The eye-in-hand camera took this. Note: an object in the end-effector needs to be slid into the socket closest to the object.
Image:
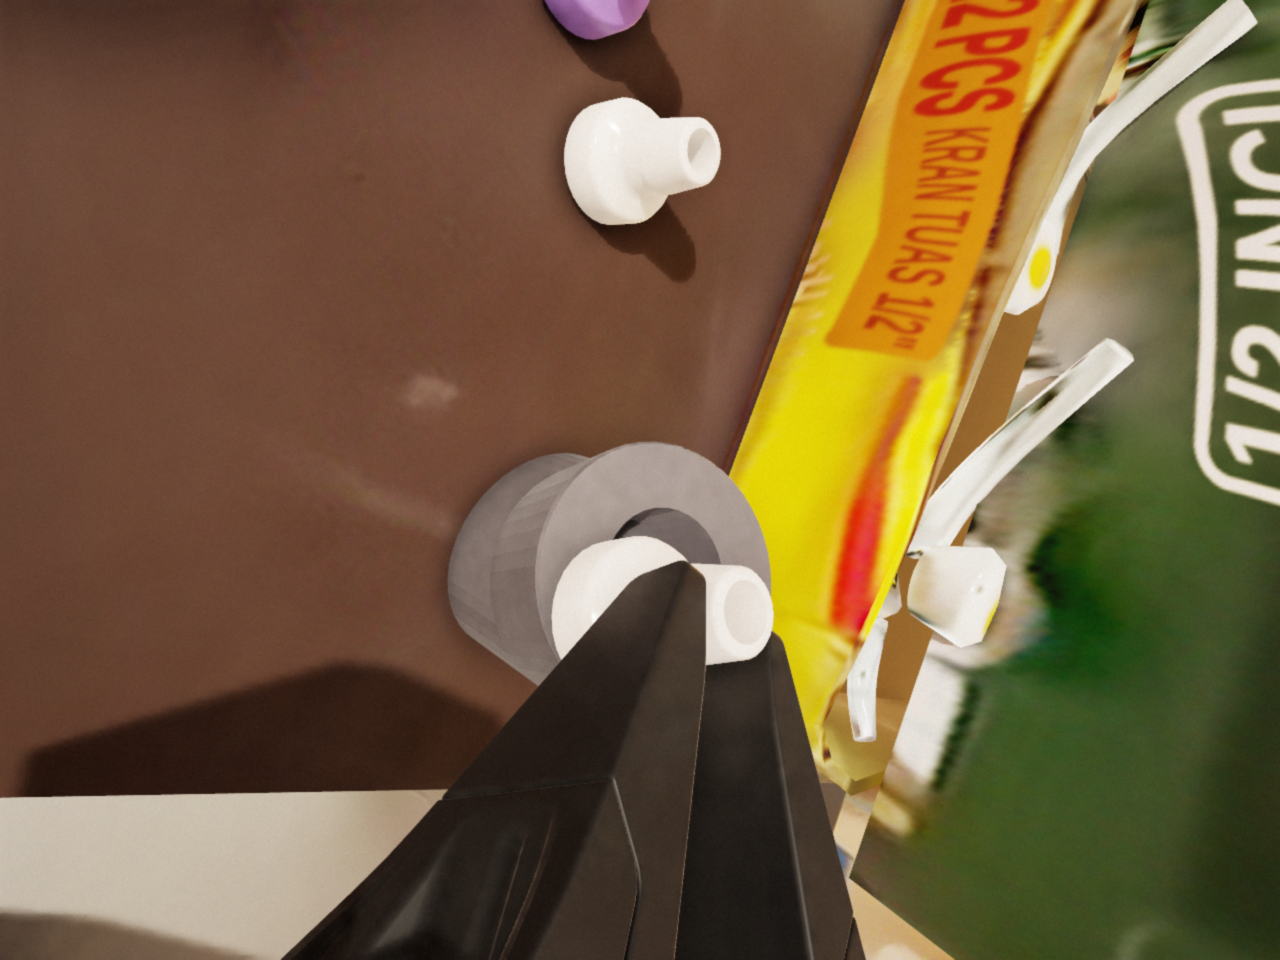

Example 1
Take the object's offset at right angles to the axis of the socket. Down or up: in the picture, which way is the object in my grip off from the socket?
down
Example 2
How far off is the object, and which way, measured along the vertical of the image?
7 mm toward the bottom
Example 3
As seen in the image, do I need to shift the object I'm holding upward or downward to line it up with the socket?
upward
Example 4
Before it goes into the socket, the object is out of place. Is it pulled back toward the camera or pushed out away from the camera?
Pulled back
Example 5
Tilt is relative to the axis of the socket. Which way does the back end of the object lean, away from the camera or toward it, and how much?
Away from the camera, 10 degrees.
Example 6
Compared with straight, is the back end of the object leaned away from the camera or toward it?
Away from the camera
